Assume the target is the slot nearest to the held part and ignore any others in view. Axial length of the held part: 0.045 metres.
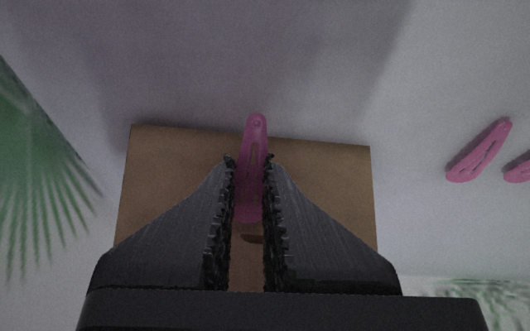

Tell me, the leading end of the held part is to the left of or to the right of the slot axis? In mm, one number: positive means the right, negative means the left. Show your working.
Leading end at x=246, y=222, slot at x=260, y=239
Gap along the axis ≈ 5.9 mm
Pushed straight in, it lands at x=244, y=229
Its miss has a component of 18.2 px to the left
Scale that way ≈ 2.93 px/mm
Offset = 18.2 / 2.93 = 6.2 mm
Answer: -6.2
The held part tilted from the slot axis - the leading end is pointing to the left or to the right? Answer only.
Right
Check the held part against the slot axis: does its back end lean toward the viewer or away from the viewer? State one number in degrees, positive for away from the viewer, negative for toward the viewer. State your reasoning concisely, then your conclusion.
Leading end at x=246, y=222
30 mm back along its center line: x=253, y=156
If it were straight, that would be at x=259, y=184
The difference has a component of 27.6 px away from the viewer
At about 3.02 px/mm, that's 27.6 / 3.02 = 9.1 mm
Its back end leans asin(9.1 / 30) = 18° that way, so its leading end points toward the viewer
Answer: 18
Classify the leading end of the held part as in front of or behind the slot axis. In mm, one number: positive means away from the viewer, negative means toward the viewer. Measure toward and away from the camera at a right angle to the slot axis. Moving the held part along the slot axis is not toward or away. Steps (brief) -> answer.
Leading end at x=246, y=222, slot at x=260, y=239
Gap along the axis ≈ 5.9 mm
Pushed straight in, it lands at x=244, y=229
Its miss has a component of 4.1 px away from the viewer
Scale that way ≈ 2.74 px/mm
Offset = 4.1 / 2.74 = 1.5 mm
Answer: 1.5
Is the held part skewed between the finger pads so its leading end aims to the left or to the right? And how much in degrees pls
Left, 2°
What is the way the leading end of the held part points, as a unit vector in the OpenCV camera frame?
[-0.09, 0.73, 0.68]
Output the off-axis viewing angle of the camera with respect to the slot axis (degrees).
21°
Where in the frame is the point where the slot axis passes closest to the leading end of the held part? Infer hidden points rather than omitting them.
x=262, y=233
